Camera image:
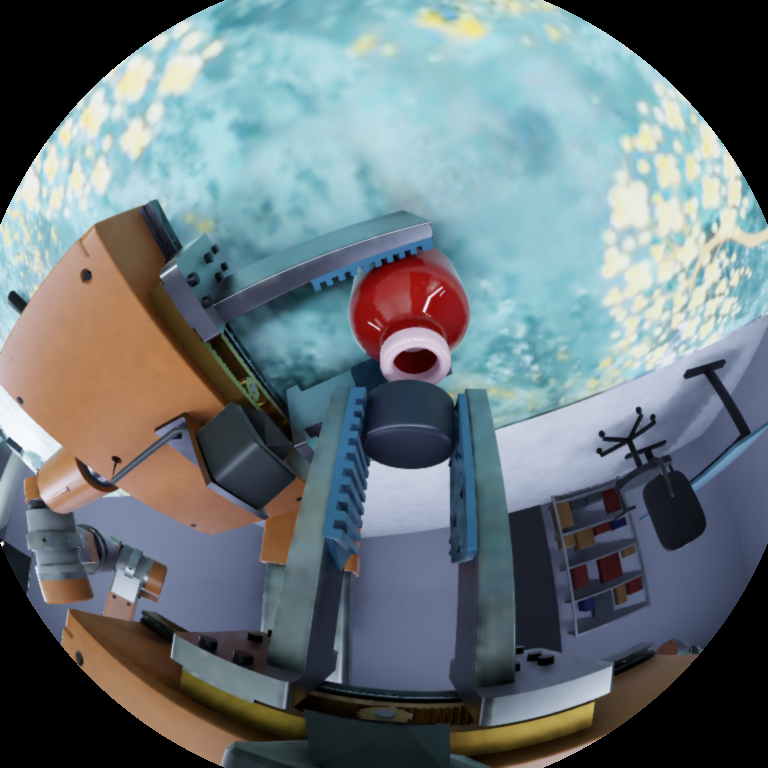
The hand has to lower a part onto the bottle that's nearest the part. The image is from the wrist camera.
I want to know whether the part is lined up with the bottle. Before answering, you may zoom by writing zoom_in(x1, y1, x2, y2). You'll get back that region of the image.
zoom_in(330, 270, 520, 460)
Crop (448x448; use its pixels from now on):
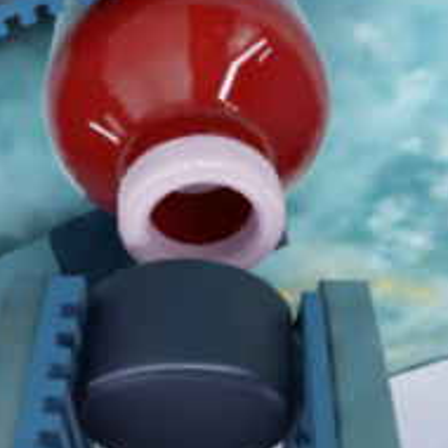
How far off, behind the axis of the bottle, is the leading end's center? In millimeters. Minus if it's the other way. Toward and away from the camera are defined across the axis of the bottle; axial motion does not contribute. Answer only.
+5.3
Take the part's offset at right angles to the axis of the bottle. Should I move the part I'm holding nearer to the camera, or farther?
I should move it nearer.
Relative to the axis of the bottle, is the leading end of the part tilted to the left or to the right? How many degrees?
6° right
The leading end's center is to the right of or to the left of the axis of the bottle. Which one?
Left
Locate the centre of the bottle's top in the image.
[202, 229]
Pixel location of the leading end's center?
[188, 326]
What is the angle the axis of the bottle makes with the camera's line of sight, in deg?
45
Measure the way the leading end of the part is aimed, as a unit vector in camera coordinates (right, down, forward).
[0.09, -0.76, 0.65]
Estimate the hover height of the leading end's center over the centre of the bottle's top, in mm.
11.2
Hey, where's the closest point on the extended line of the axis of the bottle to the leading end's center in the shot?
[209, 297]
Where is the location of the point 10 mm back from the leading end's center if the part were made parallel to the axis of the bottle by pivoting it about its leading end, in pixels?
[192, 396]
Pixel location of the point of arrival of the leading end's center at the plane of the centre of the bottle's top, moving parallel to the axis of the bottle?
[182, 260]
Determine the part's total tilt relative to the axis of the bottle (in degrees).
6
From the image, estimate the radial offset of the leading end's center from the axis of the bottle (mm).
6.1
